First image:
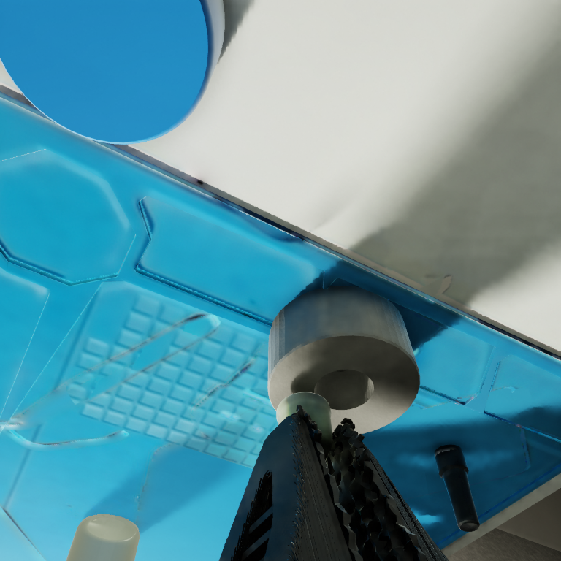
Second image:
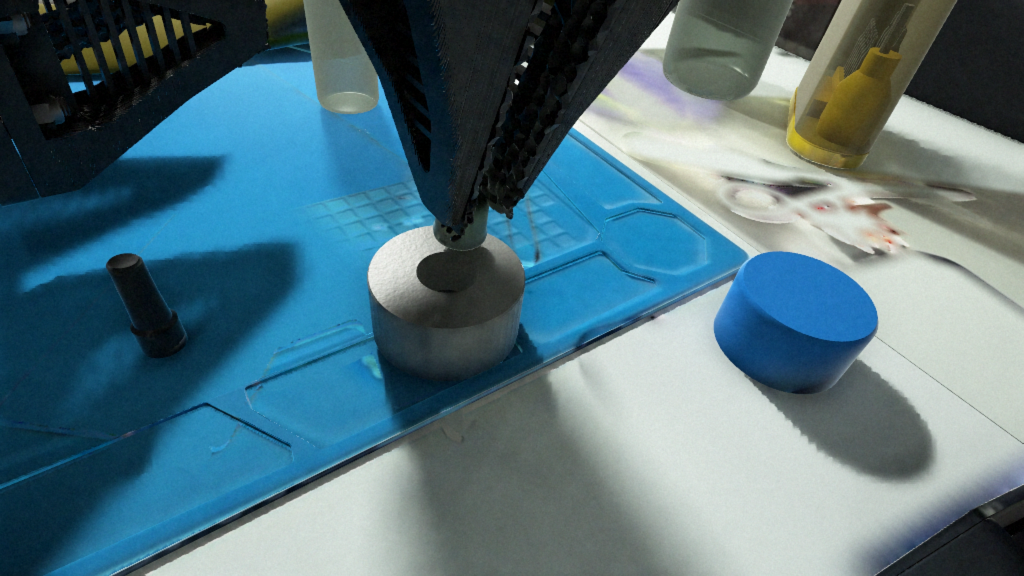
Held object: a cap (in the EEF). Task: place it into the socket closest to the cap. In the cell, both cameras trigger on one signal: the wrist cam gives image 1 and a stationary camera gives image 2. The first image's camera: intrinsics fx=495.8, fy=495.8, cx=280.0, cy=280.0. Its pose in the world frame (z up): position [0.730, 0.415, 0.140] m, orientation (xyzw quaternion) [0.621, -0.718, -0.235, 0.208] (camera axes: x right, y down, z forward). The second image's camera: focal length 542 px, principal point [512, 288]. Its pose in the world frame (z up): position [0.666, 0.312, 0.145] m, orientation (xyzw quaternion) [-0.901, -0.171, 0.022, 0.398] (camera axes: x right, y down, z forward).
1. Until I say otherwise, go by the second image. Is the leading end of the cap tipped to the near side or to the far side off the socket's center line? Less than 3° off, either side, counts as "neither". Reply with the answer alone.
far side

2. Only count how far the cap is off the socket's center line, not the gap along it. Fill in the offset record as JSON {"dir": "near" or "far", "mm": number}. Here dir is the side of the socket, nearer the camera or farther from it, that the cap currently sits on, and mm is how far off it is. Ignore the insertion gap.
{"dir": "far", "mm": 11.3}

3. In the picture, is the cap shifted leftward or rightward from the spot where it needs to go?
It's shifted rightward.

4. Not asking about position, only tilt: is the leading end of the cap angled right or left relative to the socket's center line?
left

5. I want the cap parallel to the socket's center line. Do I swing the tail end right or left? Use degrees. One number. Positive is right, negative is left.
-3
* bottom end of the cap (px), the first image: [303, 411]
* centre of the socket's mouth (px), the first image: [343, 390]
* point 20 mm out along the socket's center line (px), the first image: [352, 454]
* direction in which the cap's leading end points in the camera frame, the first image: [-0.04, -0.53, 0.85]
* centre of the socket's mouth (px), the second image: [447, 271]
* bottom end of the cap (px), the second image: [460, 232]
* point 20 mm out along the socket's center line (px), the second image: [448, 209]
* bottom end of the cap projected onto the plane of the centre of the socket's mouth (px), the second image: [459, 245]
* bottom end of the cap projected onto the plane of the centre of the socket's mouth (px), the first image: [302, 398]
